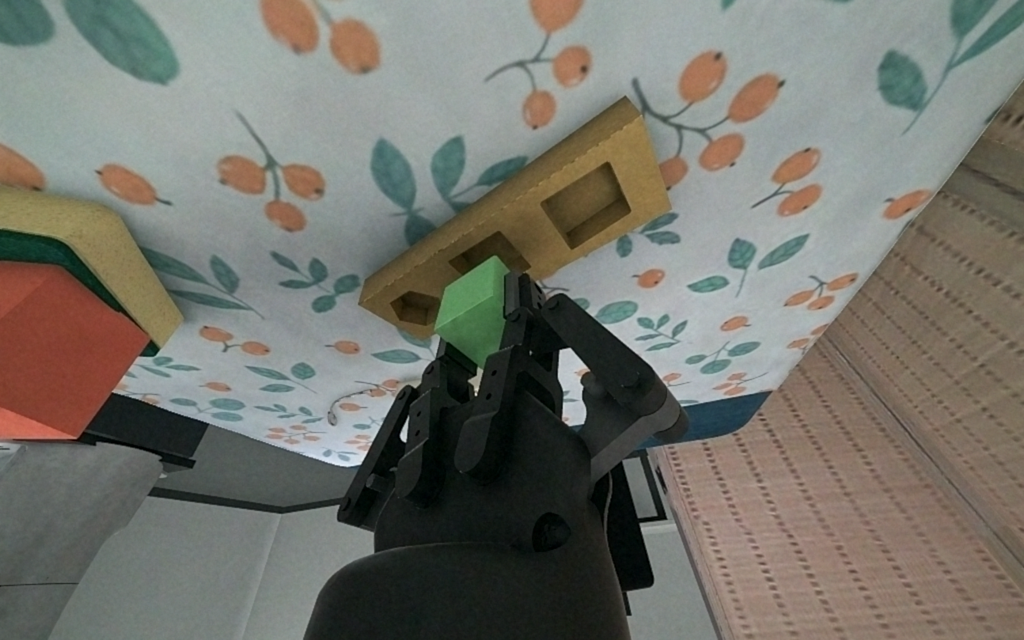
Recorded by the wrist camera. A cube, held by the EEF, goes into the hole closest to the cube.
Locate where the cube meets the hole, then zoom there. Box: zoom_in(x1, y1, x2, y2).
zoom_in(400, 210, 570, 380)
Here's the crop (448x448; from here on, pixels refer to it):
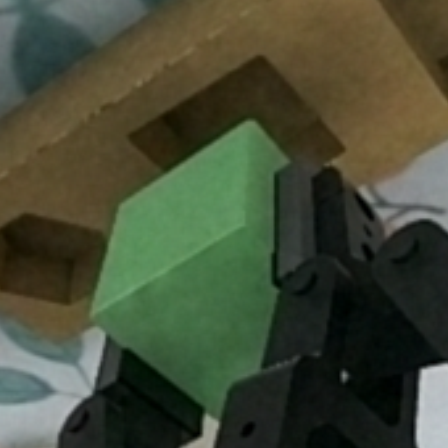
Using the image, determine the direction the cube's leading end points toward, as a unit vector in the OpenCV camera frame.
[-0.01, -0.64, 0.77]
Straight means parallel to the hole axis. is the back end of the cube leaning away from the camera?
no
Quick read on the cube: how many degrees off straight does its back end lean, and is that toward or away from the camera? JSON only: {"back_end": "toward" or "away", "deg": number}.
{"back_end": "toward", "deg": 11.7}
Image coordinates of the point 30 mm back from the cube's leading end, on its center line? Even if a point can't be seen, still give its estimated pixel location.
(229, 308)
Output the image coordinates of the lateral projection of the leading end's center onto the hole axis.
(245, 212)
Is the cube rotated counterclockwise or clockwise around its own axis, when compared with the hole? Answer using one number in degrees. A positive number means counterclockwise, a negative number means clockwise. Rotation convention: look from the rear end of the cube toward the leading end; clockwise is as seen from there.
1.6
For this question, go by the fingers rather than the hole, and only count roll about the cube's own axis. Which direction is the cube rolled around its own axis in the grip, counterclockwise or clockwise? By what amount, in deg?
clockwise, 1.7°
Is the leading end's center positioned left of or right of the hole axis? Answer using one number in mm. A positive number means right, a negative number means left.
-2
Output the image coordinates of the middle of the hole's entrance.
(242, 148)
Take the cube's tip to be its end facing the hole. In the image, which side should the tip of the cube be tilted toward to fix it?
Left
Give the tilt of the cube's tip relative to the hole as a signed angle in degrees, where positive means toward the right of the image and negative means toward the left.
+4.0°
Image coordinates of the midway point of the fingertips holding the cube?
(240, 260)
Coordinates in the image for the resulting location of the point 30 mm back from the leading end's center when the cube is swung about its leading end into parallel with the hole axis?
(241, 328)
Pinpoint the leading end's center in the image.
(236, 219)
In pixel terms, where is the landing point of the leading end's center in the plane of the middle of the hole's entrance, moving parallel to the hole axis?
(233, 156)
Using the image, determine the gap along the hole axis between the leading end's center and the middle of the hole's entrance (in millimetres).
21 mm
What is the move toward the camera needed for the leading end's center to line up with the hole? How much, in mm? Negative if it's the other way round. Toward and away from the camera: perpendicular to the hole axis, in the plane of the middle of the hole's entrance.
2
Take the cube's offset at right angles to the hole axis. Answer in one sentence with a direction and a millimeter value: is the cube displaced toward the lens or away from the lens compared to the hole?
It is displaced 2 mm away from the lens.
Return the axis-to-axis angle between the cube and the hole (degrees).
12.4°
